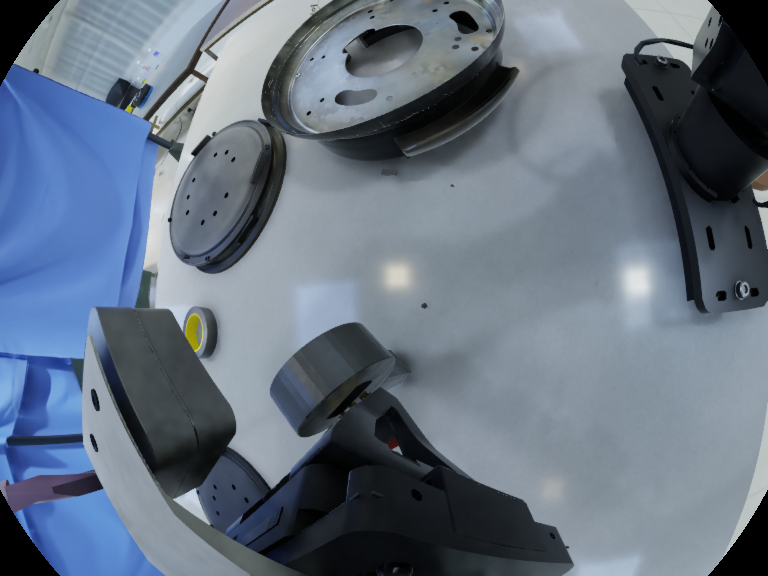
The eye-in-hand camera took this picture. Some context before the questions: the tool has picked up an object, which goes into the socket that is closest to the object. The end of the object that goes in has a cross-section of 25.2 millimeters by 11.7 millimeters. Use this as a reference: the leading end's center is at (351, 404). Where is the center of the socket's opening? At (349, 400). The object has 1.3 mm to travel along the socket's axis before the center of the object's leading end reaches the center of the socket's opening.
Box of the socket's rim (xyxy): [326, 380, 372, 419]
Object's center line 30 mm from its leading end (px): (393, 445)
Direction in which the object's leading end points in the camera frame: [-0.71, -0.64, 0.30]
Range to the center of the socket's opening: 15.2 cm
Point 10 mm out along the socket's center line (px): (362, 415)
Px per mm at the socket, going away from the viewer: 0.4
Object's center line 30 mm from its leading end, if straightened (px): (390, 448)
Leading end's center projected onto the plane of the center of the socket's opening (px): (349, 402)
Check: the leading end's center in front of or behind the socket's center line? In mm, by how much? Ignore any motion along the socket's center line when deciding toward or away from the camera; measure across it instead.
Hard to tell from this view: somewhere between 3 mm in front and 7 mm behind. A closer look or another angle would help.
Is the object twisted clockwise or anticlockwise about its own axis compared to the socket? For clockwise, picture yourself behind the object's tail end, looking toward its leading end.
Clockwise
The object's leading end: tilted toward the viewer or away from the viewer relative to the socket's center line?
Toward
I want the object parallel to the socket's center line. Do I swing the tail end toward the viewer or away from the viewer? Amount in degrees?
Toward, 5°
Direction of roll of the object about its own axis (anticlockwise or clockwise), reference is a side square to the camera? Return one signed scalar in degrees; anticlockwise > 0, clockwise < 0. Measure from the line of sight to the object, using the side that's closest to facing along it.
22
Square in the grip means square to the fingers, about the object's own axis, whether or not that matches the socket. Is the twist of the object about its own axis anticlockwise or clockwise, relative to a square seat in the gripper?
Clockwise
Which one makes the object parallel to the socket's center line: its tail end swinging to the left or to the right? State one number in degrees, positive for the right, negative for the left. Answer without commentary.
-4
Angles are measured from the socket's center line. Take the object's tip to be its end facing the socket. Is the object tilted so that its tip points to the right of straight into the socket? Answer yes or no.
no
